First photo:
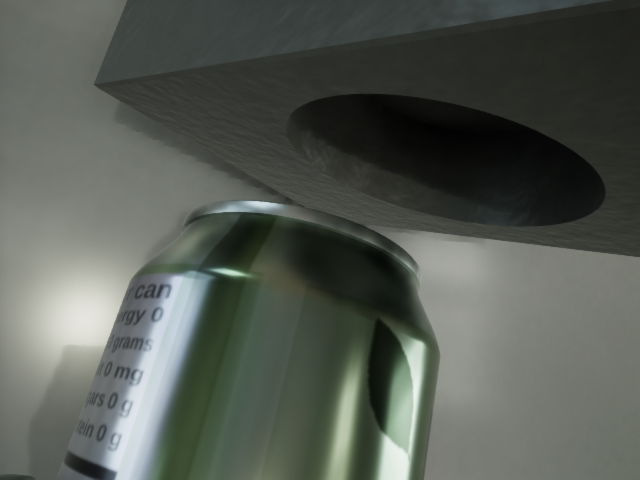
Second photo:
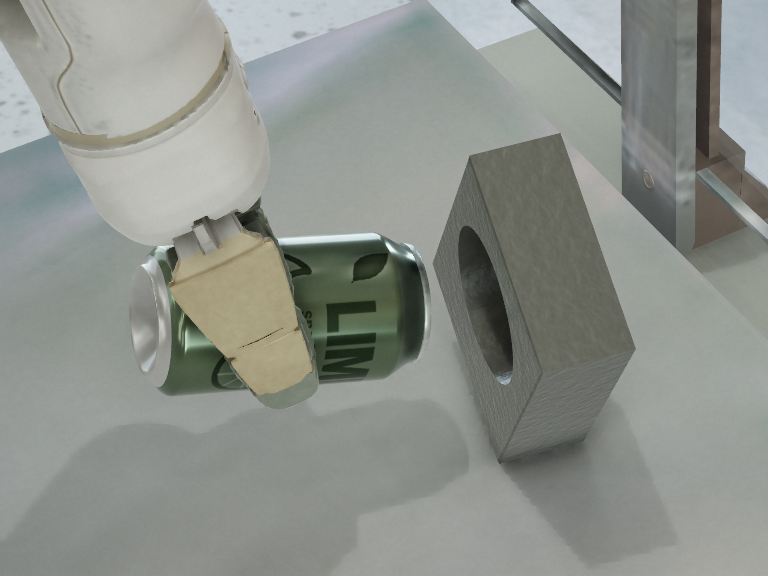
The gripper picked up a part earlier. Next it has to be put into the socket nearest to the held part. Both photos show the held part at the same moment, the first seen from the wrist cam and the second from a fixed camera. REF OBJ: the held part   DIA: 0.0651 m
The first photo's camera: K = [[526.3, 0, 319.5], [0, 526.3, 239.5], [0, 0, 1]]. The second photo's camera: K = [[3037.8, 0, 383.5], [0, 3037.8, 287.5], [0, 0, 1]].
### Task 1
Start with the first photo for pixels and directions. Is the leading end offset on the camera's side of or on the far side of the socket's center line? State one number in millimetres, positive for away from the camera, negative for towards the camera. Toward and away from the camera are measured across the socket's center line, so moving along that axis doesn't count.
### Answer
-1.1
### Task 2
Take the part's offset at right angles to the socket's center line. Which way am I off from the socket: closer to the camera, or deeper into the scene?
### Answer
Closer to the camera.
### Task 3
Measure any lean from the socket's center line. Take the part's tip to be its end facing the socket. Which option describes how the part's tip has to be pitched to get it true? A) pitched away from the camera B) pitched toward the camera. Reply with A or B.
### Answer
B
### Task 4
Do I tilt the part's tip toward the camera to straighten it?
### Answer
Yes.
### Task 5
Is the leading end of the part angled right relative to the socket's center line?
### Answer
No
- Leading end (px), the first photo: (302, 256)
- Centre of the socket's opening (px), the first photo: (433, 173)
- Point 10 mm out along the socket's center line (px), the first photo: (421, 214)
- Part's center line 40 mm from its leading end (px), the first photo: (255, 443)
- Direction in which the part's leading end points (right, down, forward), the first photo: [0.22, -0.90, 0.37]
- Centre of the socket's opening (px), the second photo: (485, 305)
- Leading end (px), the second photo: (410, 303)
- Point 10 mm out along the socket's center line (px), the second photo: (463, 310)
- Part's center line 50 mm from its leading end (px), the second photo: (302, 310)
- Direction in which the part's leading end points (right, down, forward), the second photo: [0.94, -0.06, 0.33]
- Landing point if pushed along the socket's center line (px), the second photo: (469, 288)
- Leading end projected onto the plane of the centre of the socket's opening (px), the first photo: (336, 145)
